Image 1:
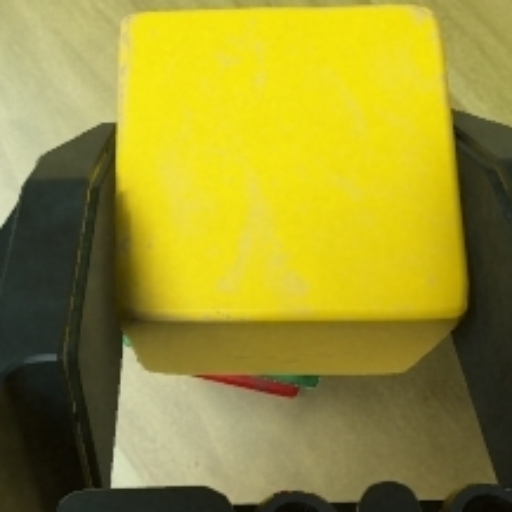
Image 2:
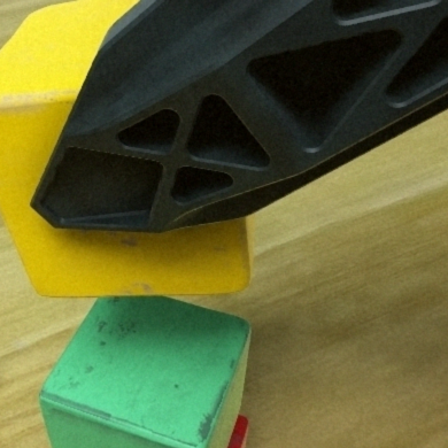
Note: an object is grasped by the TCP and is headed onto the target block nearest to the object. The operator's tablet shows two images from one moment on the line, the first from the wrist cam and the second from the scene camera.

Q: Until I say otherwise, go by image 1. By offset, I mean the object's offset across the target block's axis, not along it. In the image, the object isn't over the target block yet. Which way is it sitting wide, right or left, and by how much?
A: Right, 4.8 mm

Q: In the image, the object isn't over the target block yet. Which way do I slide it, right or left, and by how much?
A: Left, 4.8 mm

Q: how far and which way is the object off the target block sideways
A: 4.8 mm right

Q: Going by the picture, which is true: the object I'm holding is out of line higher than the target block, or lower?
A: lower

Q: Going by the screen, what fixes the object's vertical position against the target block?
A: Bring it higher

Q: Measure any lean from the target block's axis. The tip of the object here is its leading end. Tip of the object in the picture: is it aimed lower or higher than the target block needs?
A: lower

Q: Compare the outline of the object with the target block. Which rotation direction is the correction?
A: Clockwise

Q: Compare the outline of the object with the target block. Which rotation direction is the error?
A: Counterclockwise
